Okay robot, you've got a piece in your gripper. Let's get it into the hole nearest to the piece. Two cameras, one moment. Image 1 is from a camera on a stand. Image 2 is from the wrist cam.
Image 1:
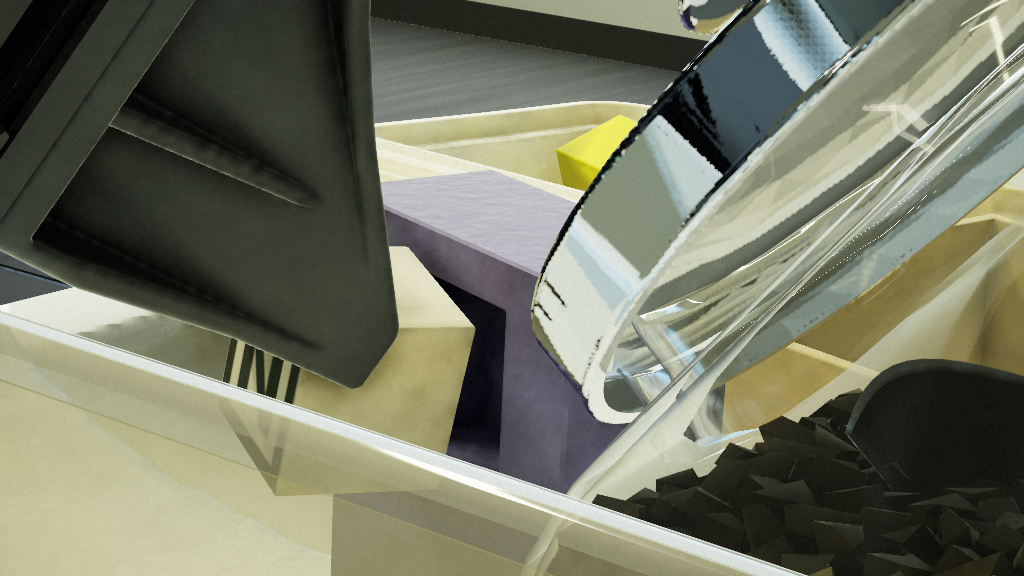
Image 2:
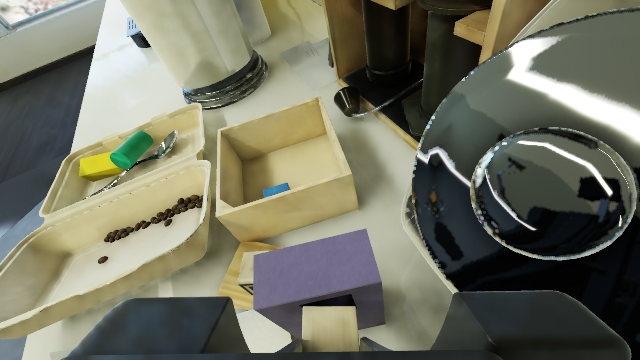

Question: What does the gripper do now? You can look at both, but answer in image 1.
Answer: Tilt the piece's back end 7° down in the image and 5° closer to the camera, pivoting on its leading end. Roll it 12° counterclockwise, as seen from its back end. Move the piece 2 mm down in the image. Then guide it straight in.
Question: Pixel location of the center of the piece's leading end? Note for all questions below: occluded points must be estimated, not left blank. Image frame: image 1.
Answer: (423, 366)
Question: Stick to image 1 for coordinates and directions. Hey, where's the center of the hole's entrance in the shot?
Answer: (452, 375)
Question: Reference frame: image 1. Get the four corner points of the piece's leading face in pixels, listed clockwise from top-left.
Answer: (408, 245), (477, 326), (438, 490), (373, 403)
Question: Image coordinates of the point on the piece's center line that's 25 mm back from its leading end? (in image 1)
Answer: (285, 368)
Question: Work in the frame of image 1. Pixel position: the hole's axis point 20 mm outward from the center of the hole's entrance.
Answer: (350, 392)
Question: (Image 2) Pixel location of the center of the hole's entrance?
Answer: (330, 306)
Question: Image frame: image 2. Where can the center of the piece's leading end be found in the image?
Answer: (328, 315)
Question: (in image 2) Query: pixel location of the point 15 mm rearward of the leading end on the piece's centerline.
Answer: (329, 344)
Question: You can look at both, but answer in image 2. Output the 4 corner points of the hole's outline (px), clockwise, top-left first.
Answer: (299, 305), (351, 293), (357, 308), (311, 318)
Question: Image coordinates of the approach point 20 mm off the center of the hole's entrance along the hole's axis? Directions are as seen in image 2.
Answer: (336, 344)
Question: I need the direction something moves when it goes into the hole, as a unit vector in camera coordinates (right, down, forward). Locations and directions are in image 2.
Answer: [-0.15, -0.75, 0.64]
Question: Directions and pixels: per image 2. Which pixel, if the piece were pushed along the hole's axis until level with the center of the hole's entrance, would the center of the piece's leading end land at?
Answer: (327, 306)
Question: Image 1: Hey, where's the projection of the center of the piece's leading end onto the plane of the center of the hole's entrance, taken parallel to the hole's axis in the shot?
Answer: (448, 362)
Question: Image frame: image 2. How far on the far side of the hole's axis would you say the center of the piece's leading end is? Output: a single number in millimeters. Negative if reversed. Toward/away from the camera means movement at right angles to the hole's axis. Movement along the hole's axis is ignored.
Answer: -2
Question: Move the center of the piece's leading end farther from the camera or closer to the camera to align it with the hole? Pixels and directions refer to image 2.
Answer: farther
